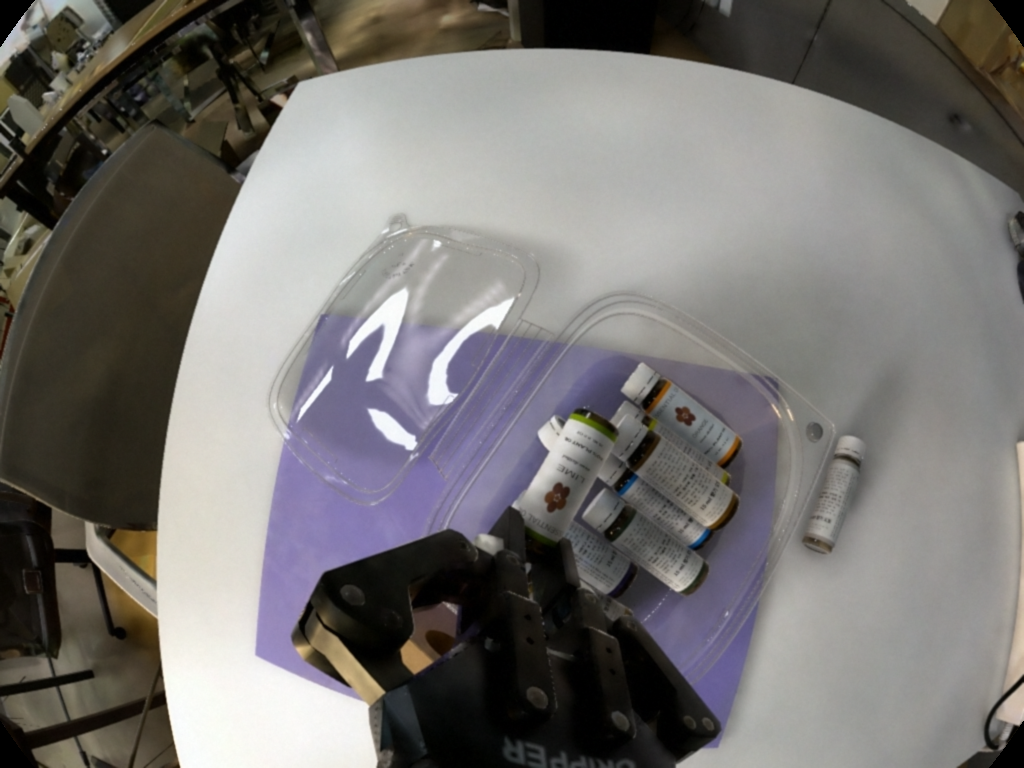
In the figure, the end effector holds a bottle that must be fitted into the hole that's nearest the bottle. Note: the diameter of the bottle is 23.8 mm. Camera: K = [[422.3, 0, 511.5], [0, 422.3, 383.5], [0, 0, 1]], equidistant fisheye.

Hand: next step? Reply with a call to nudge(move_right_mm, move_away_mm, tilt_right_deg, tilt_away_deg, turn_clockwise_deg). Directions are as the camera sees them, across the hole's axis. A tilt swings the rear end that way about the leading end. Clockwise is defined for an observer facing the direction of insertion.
nudge(-1.5, -2.6, 2, 1, 0)
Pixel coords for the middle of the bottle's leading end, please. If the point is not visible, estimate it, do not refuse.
[519, 555]
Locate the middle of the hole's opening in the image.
[451, 648]
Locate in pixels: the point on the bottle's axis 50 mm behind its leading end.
[576, 458]
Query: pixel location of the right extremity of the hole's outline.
[477, 664]
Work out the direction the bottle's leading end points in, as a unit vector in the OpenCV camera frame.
[-0.51, 0.84, -0.18]
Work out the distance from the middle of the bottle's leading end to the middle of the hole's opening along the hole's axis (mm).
54.3 mm
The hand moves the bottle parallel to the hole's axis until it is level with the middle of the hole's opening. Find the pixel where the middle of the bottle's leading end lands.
[455, 648]
